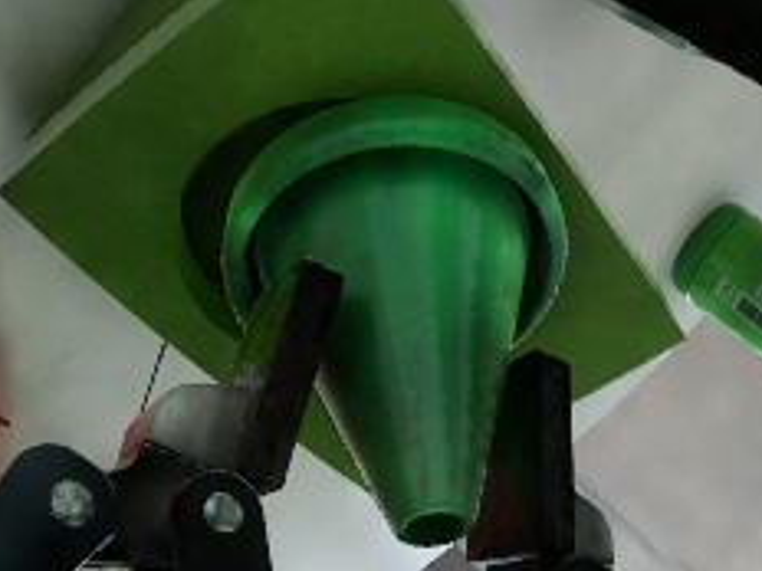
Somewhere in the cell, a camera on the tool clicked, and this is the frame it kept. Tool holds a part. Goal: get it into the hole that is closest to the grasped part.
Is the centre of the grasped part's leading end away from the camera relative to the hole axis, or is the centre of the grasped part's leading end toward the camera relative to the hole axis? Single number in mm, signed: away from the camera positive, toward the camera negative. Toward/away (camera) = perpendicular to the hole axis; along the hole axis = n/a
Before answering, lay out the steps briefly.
Leading end at (393, 244), hole at (340, 250)
Gap along the axis ≈ 0.6 mm
Pushed straight in, it lands at (393, 242)
Its miss has a component of 3.3 px toward the camera
Scale that way ≈ 3.8 px/mm
Offset = 3.3 / 3.8 = 0.9 mm
Answer: -0.9
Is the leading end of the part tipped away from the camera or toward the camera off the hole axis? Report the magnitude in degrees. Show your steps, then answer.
Leading end at (393, 244)
50 mm back along its center line: (420, 430)
If it were straight, that would be at (418, 428)
The difference has a component of 2.2 px away from the camera
At about 3.89 px/mm, that's 2.2 / 3.89 = 0.6 mm
Its rear end leans asin(0.6 / 50) = 1° that way, so its leading end points toward the camera
Answer: toward, 1°
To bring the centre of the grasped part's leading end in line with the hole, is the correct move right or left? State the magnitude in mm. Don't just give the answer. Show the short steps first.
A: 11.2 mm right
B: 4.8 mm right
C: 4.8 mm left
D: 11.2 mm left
Leading end at (393, 244), hole at (340, 250)
Gap along the axis ≈ 0.6 mm
Pushed straight in, it lands at (393, 242)
Its miss has a component of 53.3 px right
Scale that way ≈ 4.77 px/mm
Offset = 53.3 / 4.77 = 11.2 mm
Answer: D
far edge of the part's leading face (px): (400, 360)
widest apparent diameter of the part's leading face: 332 px
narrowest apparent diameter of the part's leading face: 265 px
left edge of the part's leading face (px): (227, 258)
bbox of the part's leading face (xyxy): [225, 94, 556, 361]
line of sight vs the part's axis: 38°
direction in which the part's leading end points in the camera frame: [-0.11, -0.51, 0.85]
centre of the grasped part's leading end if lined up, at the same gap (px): (340, 252)
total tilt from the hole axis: 1°
